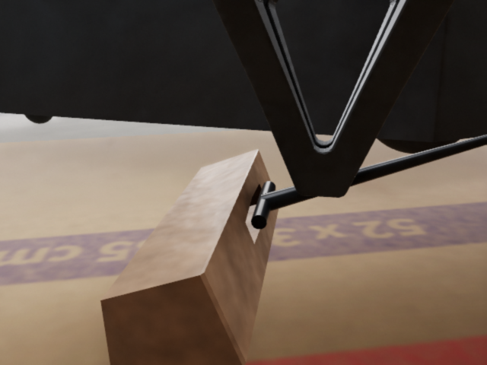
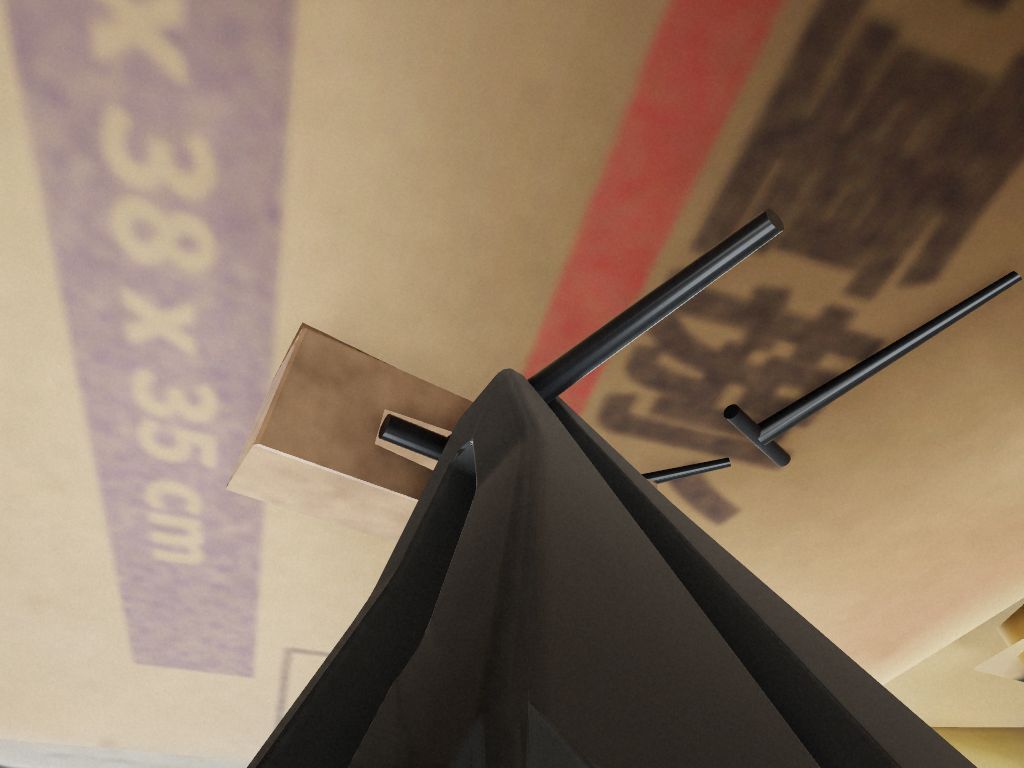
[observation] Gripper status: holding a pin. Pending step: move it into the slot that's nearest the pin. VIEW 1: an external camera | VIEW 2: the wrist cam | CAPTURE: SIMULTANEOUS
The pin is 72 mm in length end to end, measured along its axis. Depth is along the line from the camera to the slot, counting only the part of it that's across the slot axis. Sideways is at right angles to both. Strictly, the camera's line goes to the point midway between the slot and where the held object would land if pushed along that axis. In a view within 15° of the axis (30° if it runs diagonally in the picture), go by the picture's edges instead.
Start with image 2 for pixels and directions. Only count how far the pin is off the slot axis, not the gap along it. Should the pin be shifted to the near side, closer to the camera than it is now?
No
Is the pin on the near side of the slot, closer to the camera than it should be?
Yes
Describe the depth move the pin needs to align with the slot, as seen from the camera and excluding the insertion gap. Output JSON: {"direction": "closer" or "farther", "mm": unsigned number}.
{"direction": "farther", "mm": 2}
